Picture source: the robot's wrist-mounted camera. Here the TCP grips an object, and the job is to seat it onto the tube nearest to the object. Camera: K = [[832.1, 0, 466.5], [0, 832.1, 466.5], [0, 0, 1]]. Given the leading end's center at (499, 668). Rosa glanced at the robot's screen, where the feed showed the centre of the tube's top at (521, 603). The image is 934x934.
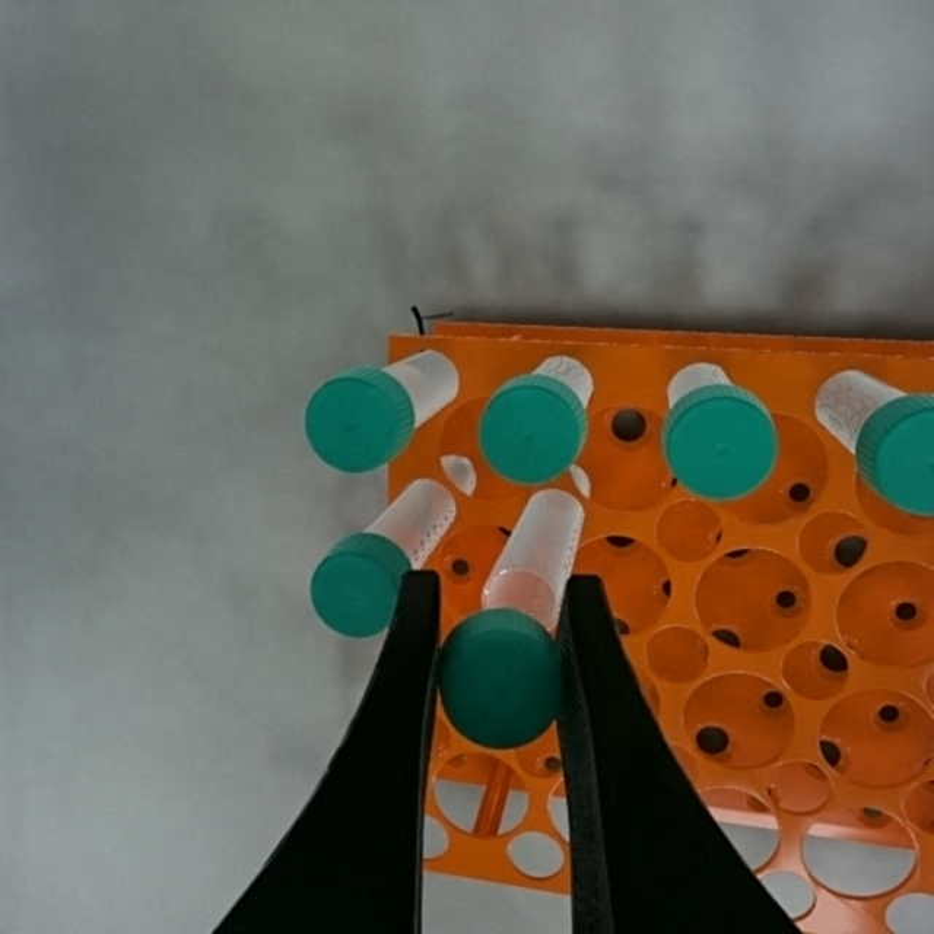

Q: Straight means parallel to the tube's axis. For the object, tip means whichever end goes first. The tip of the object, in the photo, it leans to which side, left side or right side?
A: left
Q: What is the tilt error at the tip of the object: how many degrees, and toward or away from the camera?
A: 13° away from the camera
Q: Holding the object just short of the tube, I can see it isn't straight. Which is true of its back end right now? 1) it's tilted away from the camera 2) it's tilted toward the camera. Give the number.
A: 2
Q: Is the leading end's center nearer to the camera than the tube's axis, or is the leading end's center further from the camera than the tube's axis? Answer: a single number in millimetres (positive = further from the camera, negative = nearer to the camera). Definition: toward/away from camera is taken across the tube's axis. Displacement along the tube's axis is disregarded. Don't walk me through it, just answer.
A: 0.0
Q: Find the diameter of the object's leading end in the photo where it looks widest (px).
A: 124
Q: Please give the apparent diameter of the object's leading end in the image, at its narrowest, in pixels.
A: 120
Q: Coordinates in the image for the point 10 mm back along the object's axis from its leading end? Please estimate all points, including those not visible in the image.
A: (501, 688)
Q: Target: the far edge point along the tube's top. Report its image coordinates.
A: (508, 637)
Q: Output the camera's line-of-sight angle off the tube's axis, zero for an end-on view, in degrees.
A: 24
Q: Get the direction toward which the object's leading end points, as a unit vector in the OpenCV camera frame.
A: [0.01, -0.08, 1.00]
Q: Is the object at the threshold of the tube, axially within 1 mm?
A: No
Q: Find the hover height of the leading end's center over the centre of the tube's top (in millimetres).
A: 28.4
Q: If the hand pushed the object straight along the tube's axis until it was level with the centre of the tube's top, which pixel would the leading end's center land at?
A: (522, 603)
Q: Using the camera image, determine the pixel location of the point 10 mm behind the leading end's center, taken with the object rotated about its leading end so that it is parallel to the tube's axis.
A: (488, 697)
